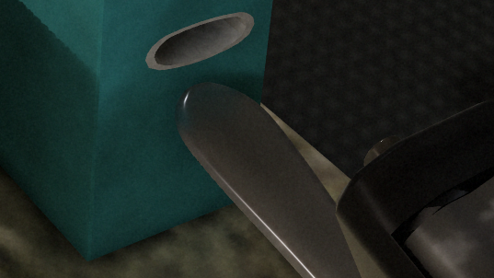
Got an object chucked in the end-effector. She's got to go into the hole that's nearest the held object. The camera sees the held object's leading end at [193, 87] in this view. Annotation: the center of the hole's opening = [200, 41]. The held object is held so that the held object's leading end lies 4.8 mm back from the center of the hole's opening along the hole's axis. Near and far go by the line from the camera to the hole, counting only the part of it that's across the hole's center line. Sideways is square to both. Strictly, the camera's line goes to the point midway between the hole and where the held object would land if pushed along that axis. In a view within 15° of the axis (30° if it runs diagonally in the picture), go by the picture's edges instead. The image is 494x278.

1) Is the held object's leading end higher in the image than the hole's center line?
No
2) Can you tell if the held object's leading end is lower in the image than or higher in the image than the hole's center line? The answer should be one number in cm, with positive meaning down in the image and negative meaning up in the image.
0.76
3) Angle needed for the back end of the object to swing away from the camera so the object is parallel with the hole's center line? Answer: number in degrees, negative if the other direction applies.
-8.5
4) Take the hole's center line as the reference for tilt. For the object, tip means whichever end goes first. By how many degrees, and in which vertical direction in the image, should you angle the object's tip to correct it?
8.7° down
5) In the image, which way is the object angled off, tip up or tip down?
Tip up
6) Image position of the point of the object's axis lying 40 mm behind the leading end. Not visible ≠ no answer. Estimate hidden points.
[311, 239]
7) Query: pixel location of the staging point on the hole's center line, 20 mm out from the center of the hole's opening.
[263, 95]
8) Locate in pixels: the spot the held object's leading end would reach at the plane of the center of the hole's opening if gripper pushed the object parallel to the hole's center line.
[179, 74]
